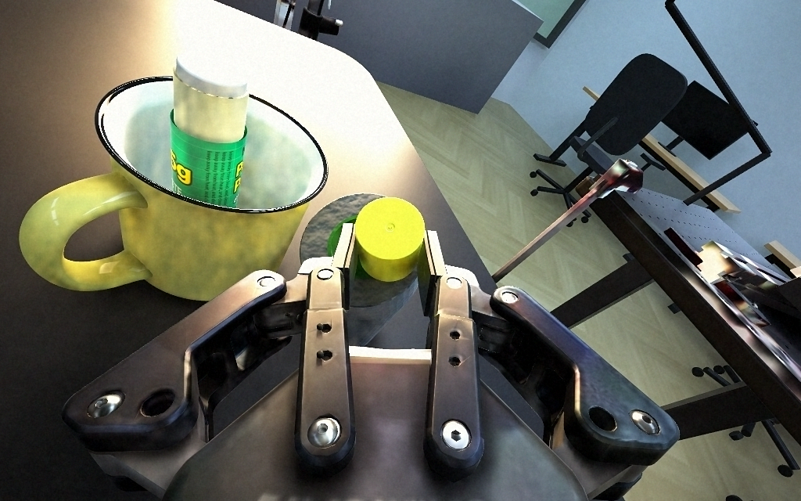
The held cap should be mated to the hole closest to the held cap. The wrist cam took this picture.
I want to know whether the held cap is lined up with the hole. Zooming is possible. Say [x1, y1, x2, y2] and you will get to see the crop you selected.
[280, 110, 510, 340]
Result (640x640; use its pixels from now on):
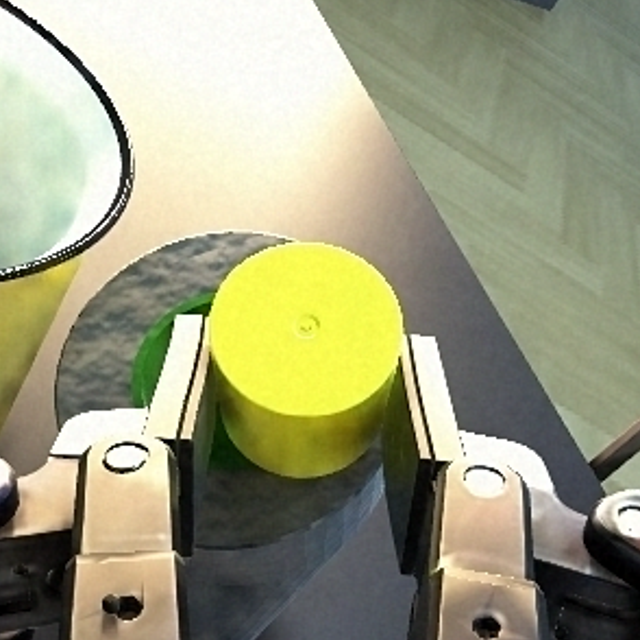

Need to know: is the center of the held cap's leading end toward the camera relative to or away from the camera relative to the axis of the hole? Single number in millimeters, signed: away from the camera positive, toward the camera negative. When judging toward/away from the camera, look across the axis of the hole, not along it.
-8.6

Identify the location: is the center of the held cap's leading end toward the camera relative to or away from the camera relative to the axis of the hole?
Toward
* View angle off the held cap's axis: 22 degrees
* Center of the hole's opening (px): (230, 376)
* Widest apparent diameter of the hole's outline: 178 px
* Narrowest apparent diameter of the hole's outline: 160 px

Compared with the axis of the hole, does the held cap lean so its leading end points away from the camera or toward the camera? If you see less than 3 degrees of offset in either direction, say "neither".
neither
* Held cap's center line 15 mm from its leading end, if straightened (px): (301, 362)

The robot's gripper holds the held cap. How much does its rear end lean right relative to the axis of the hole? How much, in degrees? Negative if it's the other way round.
2

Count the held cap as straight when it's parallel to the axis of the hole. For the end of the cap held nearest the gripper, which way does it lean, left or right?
right
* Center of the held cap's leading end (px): (302, 398)
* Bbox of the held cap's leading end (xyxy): [220, 324, 385, 477]

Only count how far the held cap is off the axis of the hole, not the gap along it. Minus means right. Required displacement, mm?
12.8 mm

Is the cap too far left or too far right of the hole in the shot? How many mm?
Right, 12.8 mm
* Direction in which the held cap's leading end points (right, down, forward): [-0.05, 0.39, 0.92]
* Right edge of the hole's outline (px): (318, 365)
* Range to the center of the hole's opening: 17.4 cm
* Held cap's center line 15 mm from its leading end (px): (304, 364)
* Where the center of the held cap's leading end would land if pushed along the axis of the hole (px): (303, 409)
